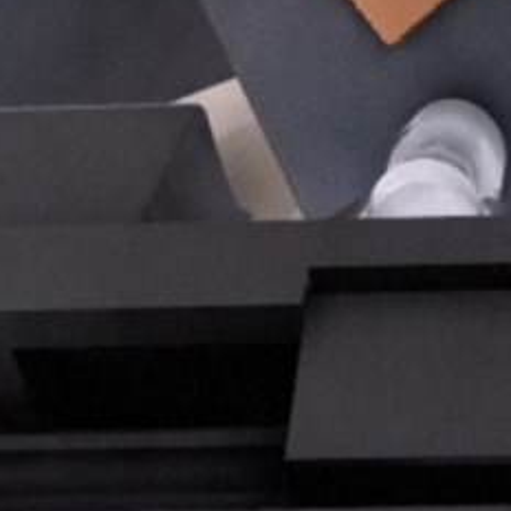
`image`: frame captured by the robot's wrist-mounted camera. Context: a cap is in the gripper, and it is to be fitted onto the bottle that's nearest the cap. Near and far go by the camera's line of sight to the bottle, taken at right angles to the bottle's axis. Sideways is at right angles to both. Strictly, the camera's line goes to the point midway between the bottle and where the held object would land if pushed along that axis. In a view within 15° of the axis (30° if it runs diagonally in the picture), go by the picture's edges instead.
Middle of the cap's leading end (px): (425, 211)
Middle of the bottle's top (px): (433, 196)
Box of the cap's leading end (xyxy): [368, 156, 481, 267]
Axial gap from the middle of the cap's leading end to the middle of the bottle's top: 11.6 mm
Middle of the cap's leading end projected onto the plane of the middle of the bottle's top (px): (432, 194)
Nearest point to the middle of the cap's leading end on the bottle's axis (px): (426, 214)

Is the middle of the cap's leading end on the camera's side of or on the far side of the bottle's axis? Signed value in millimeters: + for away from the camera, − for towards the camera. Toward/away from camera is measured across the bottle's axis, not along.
-0.3

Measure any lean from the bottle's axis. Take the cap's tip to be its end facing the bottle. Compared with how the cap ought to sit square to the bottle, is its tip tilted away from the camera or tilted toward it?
Toward it

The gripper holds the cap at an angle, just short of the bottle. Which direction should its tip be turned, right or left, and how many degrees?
Right, 14 degrees
